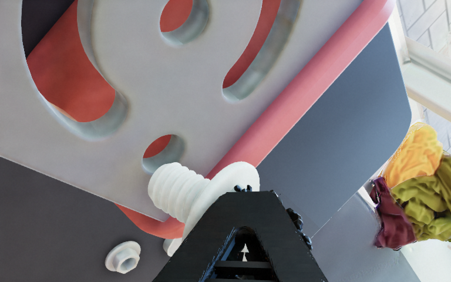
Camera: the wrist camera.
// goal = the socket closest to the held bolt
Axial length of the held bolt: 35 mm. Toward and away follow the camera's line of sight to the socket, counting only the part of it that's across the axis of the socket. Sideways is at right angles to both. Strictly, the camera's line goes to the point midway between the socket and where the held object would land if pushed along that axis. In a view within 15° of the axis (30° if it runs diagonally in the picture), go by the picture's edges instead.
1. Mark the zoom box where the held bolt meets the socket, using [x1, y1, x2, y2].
[70, 120, 230, 280]
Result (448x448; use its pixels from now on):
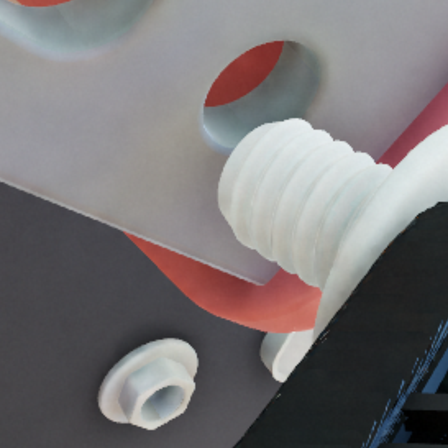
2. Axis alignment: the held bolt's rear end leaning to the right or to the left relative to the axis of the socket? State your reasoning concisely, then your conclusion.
Leading end at x=258, y=172
10 mm back along its center line: x=325, y=210
If it were straight, that would be at x=303, y=227
The difference has a component of 27.5 px to the right
At about 9.35 px/mm, that's 27.5 / 9.35 = 2.9 mm
Its rear end leans asin(2.9 / 10) = 17° that way, so its leading end points to the left
Answer: right
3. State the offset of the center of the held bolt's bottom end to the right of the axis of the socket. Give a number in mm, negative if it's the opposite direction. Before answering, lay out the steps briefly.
Leading end at x=258, y=172, socket at x=263, y=97
Gap along the axis ≈ 9.5 mm
Pushed straight in, it lands at x=218, y=123
Its miss has a component of 51.2 px to the left
Scale that way ≈ 8.59 px/mm
Offset = 51.2 / 8.59 = 6.0 mm
Answer: -6.0
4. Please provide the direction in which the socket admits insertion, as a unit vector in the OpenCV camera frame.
[-0.57, -0.54, 0.62]
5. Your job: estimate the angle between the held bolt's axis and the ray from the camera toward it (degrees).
57 degrees
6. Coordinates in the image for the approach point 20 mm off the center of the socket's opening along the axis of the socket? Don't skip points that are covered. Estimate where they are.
x=353, y=200
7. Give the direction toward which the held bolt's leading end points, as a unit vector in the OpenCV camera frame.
[-0.79, -0.38, 0.48]
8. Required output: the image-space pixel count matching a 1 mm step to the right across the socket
8.5
